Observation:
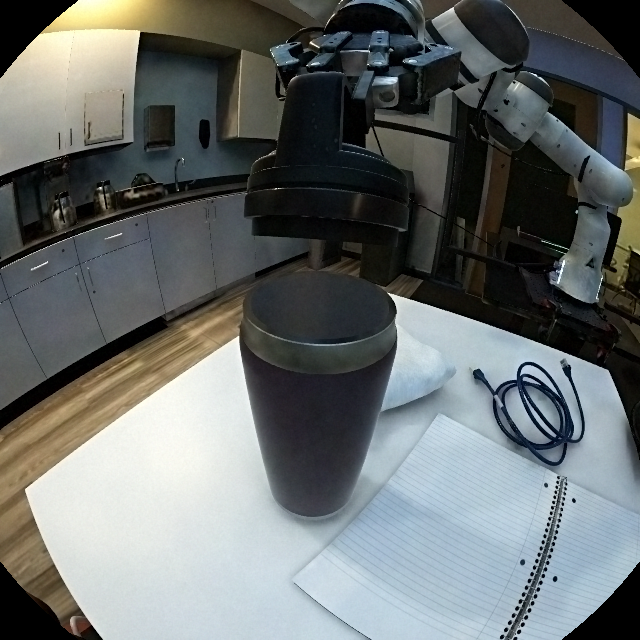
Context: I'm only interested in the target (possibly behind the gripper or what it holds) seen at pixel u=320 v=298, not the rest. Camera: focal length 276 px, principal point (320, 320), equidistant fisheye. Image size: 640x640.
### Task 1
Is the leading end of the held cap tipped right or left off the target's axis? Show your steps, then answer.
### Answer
Leading end at (324, 239)
50 mm back along its center line: (332, 140)
If it were straight, that would be at (328, 134)
The difference has a component of 3.8 px right
At about 2.17 px/mm, that's 3.8 / 2.17 = 1.8 mm
Its back end leans asin(1.8 / 50) = 2° that way, so its leading end points left
Answer: left

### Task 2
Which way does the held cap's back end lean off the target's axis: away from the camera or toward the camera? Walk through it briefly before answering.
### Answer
If it were straight, the held cap would be seen about 75° from end-on
It's seen about 89° from end-on
Its back end leans 89 - 75 = 14° away from the camera, so its leading end points toward the camera
Answer: away

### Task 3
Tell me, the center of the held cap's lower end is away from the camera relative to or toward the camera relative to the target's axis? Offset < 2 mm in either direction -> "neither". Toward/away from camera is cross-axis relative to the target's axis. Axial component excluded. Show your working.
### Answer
Leading end at (324, 239), target at (320, 298)
Gap along the axis ≈ 29.6 mm
Pushed straight in, it lands at (321, 293)
Its miss has a component of 4.7 px away from the camera
Scale that way ≈ 0.87 px/mm
Offset = 4.7 / 0.87 = 5.4 mm
Answer: away

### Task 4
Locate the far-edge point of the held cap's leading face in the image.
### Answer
(323, 238)

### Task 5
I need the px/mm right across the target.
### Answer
2.0

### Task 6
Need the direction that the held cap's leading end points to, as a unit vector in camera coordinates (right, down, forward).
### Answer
[-0.08, 0.95, 0.30]

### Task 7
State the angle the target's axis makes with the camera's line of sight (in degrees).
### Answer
63°

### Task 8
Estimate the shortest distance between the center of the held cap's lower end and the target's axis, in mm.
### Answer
5.5 mm
